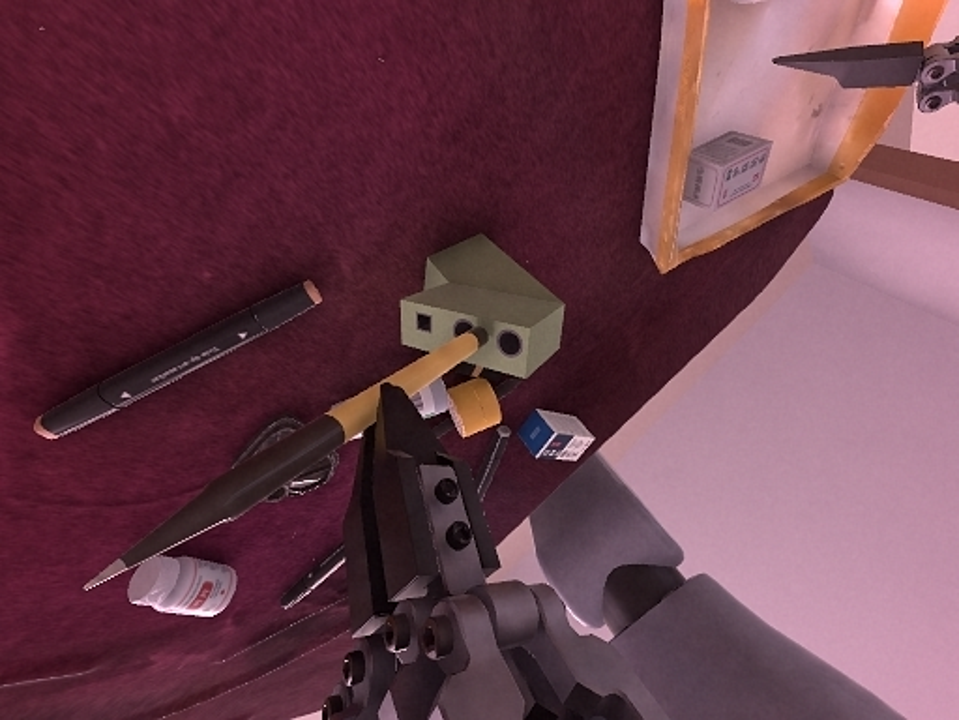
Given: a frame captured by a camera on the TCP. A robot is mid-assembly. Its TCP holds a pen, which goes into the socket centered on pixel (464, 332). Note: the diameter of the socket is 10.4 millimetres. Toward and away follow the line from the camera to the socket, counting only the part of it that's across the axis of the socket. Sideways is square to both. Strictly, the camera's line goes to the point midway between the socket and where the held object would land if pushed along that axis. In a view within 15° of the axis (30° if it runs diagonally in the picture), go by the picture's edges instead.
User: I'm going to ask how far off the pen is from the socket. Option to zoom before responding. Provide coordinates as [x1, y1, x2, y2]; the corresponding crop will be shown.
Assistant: [370, 260, 560, 450]
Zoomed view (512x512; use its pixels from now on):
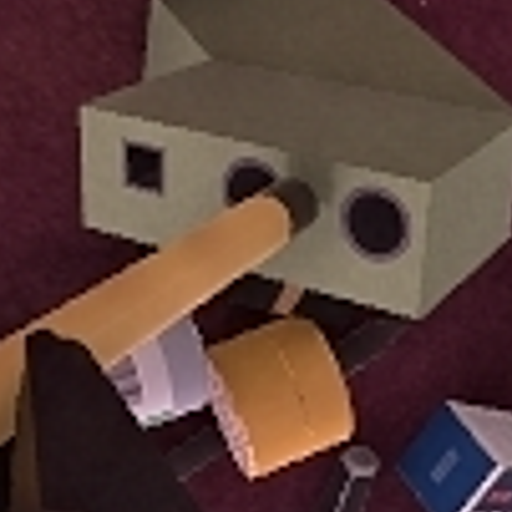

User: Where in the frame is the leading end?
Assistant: [295, 203]

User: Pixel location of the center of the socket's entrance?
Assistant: [253, 194]

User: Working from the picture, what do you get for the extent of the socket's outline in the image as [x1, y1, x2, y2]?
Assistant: [227, 164, 279, 223]

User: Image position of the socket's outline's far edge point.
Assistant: [232, 206]

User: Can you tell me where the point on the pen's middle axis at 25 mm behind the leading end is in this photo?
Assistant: [226, 247]

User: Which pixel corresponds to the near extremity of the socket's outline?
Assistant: [275, 181]

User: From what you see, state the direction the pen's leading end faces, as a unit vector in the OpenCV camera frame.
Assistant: [0.41, -0.31, 0.86]

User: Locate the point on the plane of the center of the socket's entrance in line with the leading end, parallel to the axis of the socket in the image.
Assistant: [297, 202]

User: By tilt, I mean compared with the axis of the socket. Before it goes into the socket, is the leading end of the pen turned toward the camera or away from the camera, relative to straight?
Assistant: away

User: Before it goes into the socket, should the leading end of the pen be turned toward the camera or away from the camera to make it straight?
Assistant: toward

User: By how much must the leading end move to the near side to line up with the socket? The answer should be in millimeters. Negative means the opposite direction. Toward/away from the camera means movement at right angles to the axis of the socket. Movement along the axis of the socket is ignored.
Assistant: -7.1

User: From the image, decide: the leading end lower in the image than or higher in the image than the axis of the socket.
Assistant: Lower
